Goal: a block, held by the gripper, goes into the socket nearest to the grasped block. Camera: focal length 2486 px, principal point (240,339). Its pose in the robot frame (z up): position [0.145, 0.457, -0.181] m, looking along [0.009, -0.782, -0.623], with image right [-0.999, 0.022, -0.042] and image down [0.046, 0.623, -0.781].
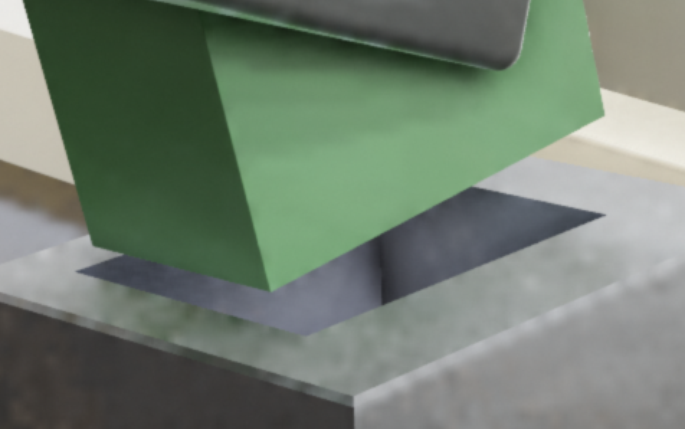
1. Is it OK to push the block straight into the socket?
Not yet. Tilt the block's tail end 11.0° to the right and 3.2° further from the camera, pivoting on its leading end. Roll it 8.4° anticlockwise, as seen from its tail end. Then slide it straight in.
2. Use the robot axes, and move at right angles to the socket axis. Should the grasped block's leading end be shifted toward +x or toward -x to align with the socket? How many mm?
0.4 mm +x
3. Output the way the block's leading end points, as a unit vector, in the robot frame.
[-0.19, 0.27, -0.94]
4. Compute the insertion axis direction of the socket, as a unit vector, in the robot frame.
[0.00, 0.32, -0.95]
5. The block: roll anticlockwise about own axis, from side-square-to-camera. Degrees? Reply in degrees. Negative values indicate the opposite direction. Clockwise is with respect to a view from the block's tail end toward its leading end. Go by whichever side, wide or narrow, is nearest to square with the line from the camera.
35.7
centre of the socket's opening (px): (345,242)
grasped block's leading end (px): (348,181)
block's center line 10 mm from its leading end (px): (322,74)
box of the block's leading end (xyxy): [92, 88, 605, 292]
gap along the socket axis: 5.6 mm
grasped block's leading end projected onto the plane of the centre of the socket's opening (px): (350,242)
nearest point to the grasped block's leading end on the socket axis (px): (343,181)
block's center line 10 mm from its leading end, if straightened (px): (344,69)
